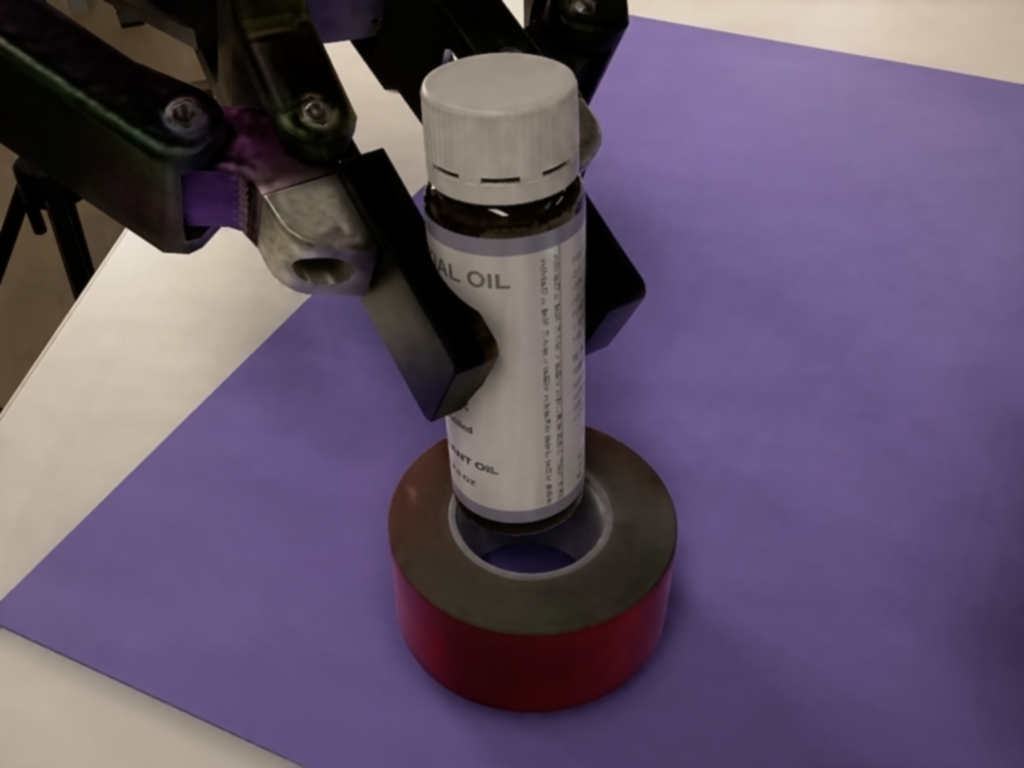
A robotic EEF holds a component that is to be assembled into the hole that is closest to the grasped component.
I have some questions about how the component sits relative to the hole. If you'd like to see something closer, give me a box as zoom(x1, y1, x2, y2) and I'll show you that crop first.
zoom(350, 40, 950, 640)
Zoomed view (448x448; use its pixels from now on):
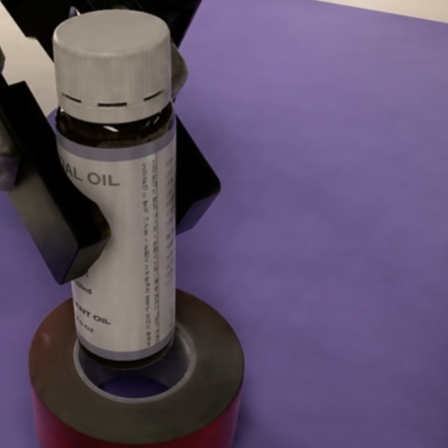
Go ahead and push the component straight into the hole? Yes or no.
No. Tilt the component's back end 2 degrees right and 4 degrees to the near side, pivoting on its bottom. Shift the component 1.9 mm right and 2.7 mm to the near side. Then push it straight in.
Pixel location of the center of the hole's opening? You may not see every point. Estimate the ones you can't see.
x=133, y=352
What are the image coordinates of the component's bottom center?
x=126, y=337
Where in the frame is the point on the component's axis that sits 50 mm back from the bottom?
x=117, y=157
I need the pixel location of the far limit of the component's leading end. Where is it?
x=126, y=305
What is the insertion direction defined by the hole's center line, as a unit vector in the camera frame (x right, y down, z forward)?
[0.00, 0.75, 0.67]
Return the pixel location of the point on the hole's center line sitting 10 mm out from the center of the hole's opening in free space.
x=134, y=324
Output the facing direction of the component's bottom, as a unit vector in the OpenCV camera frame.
[0.04, 0.79, 0.62]
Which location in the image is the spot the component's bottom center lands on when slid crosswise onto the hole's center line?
x=133, y=345
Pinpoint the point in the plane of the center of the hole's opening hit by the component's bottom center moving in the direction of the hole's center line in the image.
x=126, y=344
